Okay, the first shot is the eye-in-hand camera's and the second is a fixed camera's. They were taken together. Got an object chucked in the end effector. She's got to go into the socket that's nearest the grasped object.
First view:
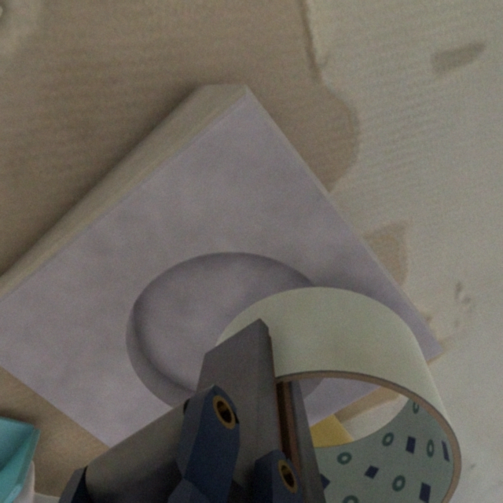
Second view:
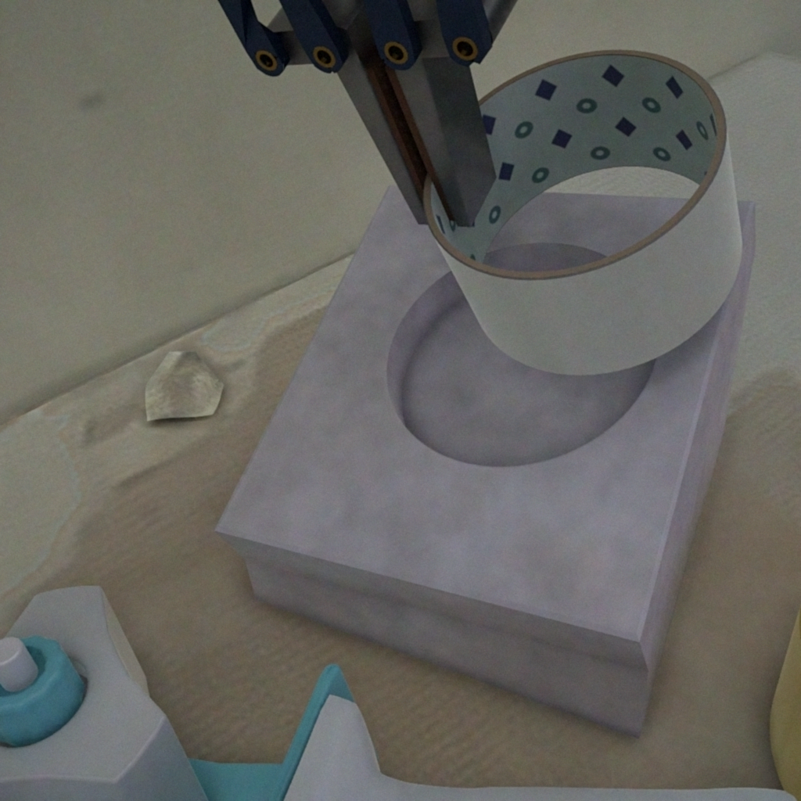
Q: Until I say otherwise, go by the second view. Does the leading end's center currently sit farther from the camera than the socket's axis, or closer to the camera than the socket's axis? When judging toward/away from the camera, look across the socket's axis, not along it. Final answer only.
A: farther

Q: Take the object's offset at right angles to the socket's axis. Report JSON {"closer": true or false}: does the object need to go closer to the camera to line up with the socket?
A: {"closer": true}

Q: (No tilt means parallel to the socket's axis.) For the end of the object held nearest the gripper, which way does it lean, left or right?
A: left

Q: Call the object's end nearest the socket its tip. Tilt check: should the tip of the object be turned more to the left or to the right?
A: left

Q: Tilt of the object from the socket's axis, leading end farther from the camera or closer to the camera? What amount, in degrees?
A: 1 degree farther
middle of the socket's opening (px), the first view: [231, 345]
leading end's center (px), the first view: [314, 376]
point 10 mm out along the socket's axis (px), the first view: [231, 361]
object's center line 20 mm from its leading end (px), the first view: [318, 415]
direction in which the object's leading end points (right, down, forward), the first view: [0.06, -0.44, 0.89]
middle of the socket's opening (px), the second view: [516, 346]
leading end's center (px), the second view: [599, 262]
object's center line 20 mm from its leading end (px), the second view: [585, 217]
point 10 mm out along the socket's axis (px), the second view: [510, 326]
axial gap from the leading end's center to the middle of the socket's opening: 16 mm
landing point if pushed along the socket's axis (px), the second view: [607, 295]
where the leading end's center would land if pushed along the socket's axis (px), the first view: [309, 350]

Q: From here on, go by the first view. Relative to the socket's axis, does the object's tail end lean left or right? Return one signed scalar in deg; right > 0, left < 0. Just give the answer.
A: -4

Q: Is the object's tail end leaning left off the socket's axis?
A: yes
